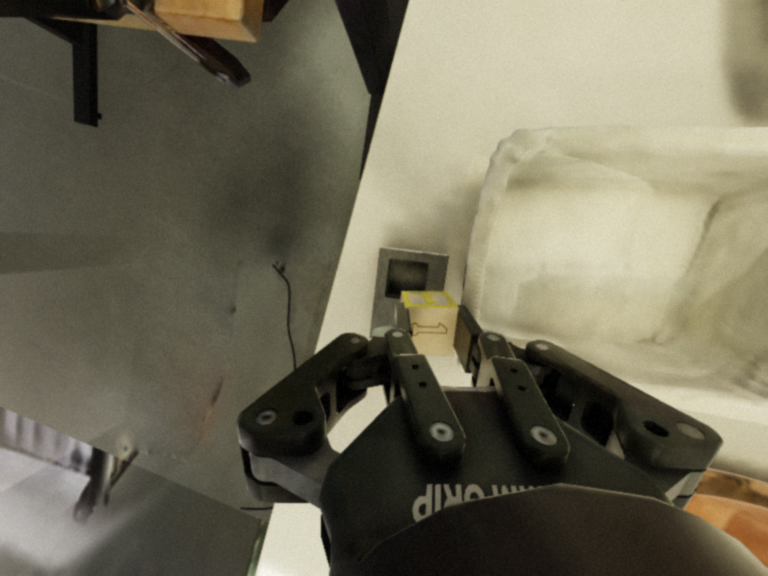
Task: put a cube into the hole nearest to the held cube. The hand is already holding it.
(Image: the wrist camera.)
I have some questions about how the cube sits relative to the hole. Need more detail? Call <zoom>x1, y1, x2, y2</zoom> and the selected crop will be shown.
<zoom>370, 220, 530, 380</zoom>
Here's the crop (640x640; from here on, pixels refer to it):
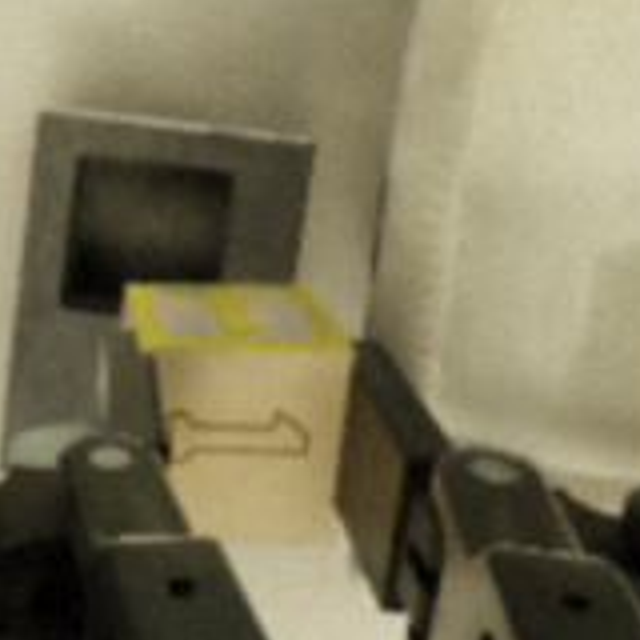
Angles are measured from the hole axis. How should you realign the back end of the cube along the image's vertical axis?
Tilt it up
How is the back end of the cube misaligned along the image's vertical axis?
Tilted down
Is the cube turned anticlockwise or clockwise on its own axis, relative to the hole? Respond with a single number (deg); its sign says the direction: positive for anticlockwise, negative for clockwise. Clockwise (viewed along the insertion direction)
+5
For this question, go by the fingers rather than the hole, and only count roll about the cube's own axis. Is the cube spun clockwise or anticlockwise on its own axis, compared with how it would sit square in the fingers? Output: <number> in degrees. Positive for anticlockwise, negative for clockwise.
+1
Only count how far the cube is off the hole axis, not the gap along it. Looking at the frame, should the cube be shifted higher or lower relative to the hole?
Higher
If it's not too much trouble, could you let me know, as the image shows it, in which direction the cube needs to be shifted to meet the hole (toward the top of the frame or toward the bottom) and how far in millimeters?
Toward the top of the frame, 16.5 mm
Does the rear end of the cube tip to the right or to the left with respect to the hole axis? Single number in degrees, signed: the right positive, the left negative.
+9
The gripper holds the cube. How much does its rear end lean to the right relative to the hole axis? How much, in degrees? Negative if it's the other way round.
+9
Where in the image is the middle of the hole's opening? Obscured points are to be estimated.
(144, 241)
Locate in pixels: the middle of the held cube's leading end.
(211, 370)
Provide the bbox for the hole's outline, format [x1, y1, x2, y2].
[57, 152, 235, 331]
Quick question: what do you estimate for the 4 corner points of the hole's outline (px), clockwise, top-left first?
(76, 152), (235, 172), (212, 331), (57, 308)
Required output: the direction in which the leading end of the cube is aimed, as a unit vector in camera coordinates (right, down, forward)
[0.00, -0.29, 0.96]
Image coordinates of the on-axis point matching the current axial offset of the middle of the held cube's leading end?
(126, 270)
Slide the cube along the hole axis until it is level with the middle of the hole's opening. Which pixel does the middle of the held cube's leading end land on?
(216, 326)
